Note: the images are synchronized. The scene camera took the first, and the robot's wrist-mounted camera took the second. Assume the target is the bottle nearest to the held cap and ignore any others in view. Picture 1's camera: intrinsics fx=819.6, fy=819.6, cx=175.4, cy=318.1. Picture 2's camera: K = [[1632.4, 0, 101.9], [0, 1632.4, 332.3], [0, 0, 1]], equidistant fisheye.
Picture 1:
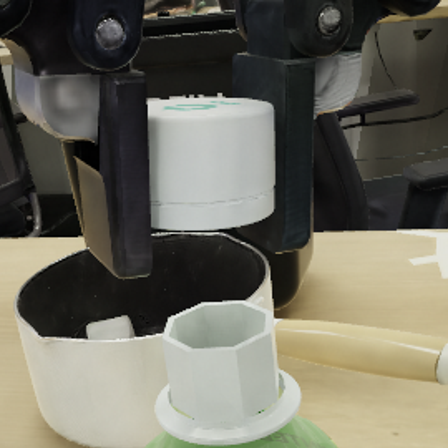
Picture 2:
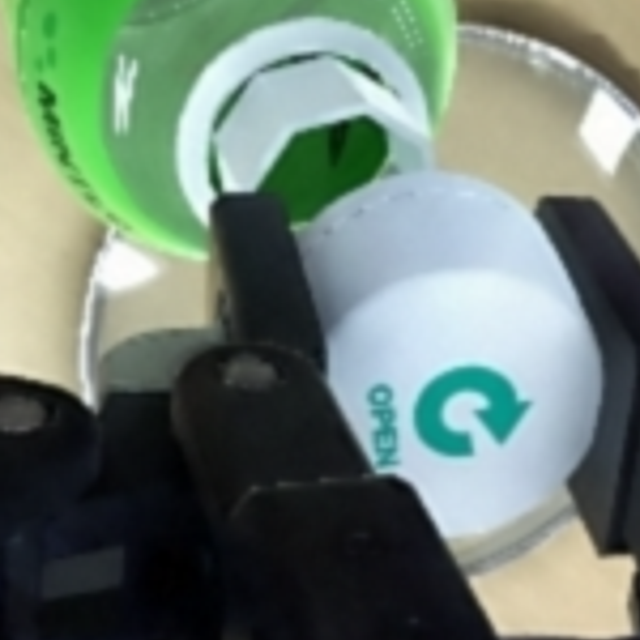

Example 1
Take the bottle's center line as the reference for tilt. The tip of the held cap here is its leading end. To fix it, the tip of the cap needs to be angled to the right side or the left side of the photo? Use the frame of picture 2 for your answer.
It needs to be angled to the left side.

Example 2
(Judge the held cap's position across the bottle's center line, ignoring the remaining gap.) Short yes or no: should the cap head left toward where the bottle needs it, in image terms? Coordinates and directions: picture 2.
Yes

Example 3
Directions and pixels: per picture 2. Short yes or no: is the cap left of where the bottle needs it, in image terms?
No

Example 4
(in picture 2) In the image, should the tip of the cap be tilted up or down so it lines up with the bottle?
down
